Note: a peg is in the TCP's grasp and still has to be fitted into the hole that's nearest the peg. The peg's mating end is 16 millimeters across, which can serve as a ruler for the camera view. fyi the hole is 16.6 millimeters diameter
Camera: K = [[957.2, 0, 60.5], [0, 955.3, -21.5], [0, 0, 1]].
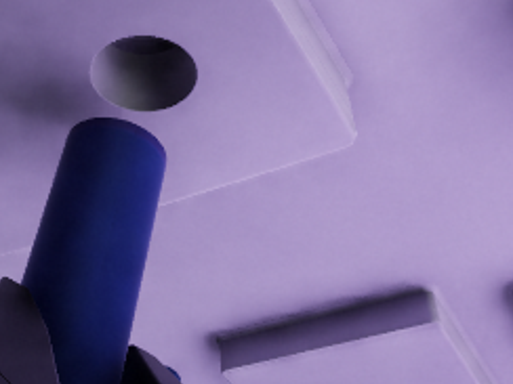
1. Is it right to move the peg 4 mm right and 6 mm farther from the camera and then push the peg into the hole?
No. That move goes the wrong way. Swing the peg's tail end 10° right and 2° closer to the camera, pivoting on its leading end. Move the peg 4 mm right and 6 mm closer to the camera. Then push it straight in.
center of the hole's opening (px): (143, 75)
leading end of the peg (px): (116, 149)
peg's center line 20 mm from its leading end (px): (87, 259)
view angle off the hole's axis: 45°
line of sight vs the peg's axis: 52°
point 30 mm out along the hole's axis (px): (141, 231)

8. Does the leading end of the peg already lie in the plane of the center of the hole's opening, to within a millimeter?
no
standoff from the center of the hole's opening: 10 mm
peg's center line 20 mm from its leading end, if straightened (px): (112, 259)
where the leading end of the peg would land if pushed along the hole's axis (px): (118, 102)
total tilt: 10°
